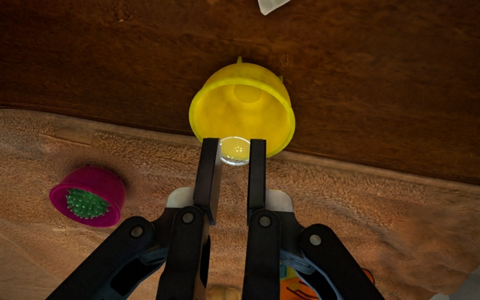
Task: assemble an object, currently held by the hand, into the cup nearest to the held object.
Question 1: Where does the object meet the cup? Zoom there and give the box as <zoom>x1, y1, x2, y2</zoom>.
<zoom>140, 10, 330, 200</zoom>
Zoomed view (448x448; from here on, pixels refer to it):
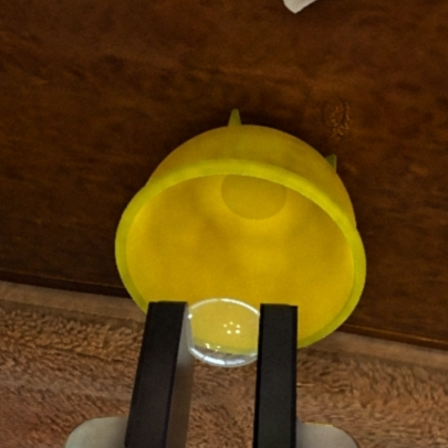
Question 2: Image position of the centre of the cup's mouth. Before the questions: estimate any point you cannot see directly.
(237, 272)
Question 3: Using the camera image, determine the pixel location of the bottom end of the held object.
(225, 322)
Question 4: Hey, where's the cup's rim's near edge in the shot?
(256, 177)
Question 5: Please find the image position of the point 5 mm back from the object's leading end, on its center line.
(224, 340)
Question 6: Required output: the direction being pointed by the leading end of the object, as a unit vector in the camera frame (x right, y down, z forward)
[0.06, -0.77, 0.64]
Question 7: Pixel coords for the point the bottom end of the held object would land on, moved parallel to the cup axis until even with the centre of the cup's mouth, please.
(238, 257)
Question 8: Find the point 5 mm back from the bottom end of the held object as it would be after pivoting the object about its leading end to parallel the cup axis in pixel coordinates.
(222, 339)
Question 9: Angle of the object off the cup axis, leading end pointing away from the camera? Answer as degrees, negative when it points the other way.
-3
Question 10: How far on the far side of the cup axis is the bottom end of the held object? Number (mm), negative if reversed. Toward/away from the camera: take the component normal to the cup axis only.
-4.9
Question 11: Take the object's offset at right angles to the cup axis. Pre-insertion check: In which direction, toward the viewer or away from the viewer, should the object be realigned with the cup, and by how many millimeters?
Away from the viewer, 4.9 mm
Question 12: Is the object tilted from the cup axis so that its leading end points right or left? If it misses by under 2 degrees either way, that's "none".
left
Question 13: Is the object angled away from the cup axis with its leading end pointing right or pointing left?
left
